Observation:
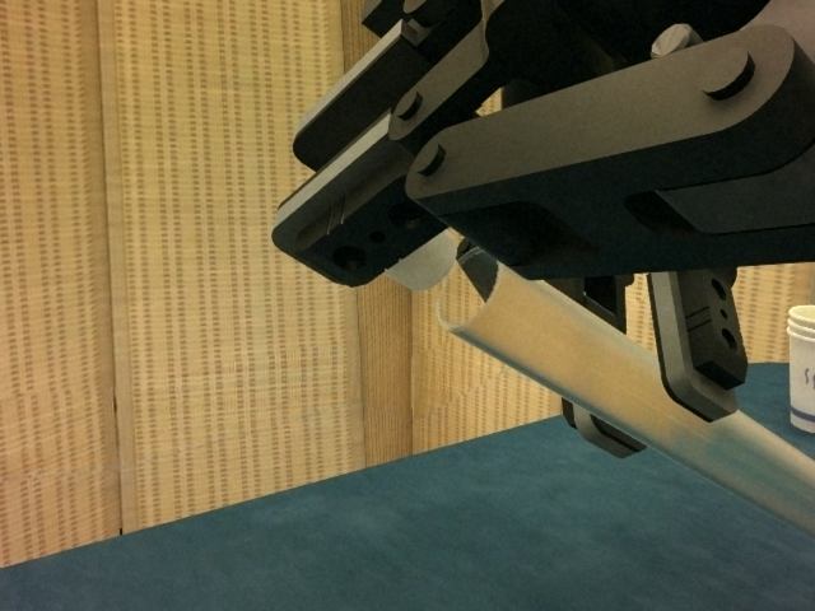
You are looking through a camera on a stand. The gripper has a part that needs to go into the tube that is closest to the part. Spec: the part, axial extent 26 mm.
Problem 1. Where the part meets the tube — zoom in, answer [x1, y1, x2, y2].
[360, 190, 550, 380]
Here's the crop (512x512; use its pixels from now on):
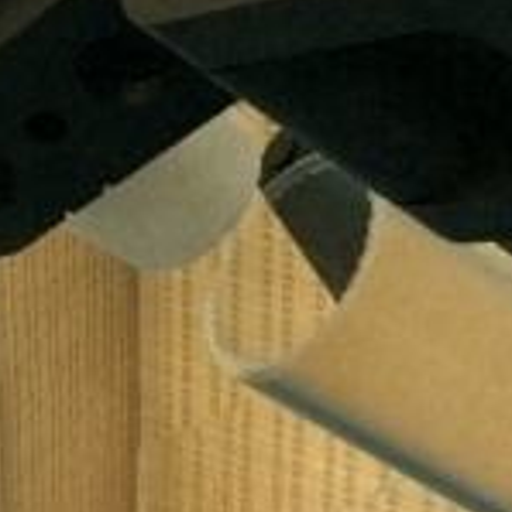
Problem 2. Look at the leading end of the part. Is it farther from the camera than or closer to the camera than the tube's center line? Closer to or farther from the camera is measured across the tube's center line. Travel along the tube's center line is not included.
Farther
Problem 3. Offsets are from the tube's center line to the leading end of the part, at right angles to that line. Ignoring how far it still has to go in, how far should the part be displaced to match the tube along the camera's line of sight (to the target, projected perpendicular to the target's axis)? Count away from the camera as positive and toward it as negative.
-9 mm
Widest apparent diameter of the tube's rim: 227 px
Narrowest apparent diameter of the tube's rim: 119 px
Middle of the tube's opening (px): (285, 261)
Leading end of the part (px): (197, 200)
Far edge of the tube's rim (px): (237, 231)
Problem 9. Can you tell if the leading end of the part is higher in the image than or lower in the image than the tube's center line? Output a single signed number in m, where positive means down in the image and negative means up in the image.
0.000
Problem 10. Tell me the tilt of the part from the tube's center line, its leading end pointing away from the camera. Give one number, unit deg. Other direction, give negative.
4
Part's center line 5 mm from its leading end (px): (157, 168)
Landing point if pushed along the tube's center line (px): (242, 228)
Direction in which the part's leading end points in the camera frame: [0.68, 0.50, 0.54]
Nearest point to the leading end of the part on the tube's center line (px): (239, 232)
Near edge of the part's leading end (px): (240, 227)
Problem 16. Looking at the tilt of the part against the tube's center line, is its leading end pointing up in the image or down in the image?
Down
